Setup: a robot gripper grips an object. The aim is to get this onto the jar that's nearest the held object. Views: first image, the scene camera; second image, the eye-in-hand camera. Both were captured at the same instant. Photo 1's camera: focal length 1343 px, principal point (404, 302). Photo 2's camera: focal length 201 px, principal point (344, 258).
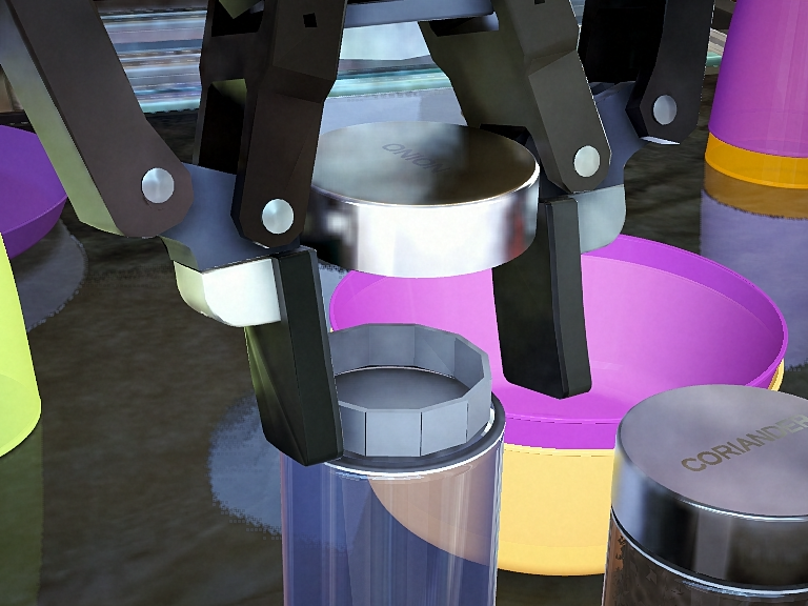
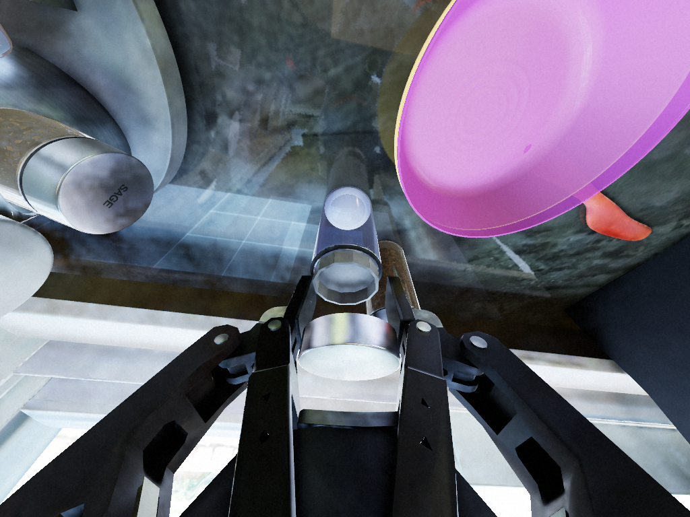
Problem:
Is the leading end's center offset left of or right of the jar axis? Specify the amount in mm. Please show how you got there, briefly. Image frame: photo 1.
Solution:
Leading end at (412, 226), jar at (392, 365)
Gap along the axis ≈ 28.5 mm
Pushed straight on, it lands at (410, 369)
Its miss has a component of 17.7 px right
Scale that way ≈ 5.36 px/mm
Offset = 17.7 / 5.36 = 3.3 mm
=> right, 3.3 mm
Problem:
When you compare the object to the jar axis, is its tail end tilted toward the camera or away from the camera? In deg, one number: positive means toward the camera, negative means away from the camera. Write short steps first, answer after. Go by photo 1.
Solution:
If it were straight, the object would be seen about 69° from end-on
It's seen about 67° from end-on
Its tail end leans 69 - 67 = 2° toward the camera, so its leading end points away from the camera
=> 2
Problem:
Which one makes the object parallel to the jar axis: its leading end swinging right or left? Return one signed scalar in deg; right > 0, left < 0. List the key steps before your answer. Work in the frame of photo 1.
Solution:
Leading end at (412, 226)
10 mm back along its center line: (414, 173)
If it were straight, that would be at (413, 172)
The difference has a component of 0.2 px right
At about 5.75 px/mm, that's 0.2 / 5.75 = 0.0 mm
Its tail end leans asin(0.0 / 10) = 0° that way
=> 0
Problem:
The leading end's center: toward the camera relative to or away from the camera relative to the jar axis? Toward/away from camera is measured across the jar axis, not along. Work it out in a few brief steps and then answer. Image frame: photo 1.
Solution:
Photo 1: leading end at (412, 226), jar at (392, 365)
Photo 2: leading end at (349, 337), jar at (345, 286)
Let g be the gap along the axis, d the offset away from photo 1's camera, and s the offset to the right in photo 1
s ≈ 3.3 mm
In photo 1 it looks 24.6 mm out along the axis: 0.89 g + 0.46 d = 24.6
In photo 2 it looks 23.7 mm out along the axis: 0.77 g - 0.57 d + 0.29 s = 23.7
Solving: g = 28.4 mm, d = -1.5 mm
=> toward
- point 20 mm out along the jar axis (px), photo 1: (393, 266)
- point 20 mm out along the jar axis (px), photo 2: (345, 317)
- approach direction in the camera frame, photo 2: [0.02, -0.67, 0.74]
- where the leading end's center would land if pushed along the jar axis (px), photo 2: (349, 289)
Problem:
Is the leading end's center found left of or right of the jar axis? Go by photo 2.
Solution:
right
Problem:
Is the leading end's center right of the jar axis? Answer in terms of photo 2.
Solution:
yes
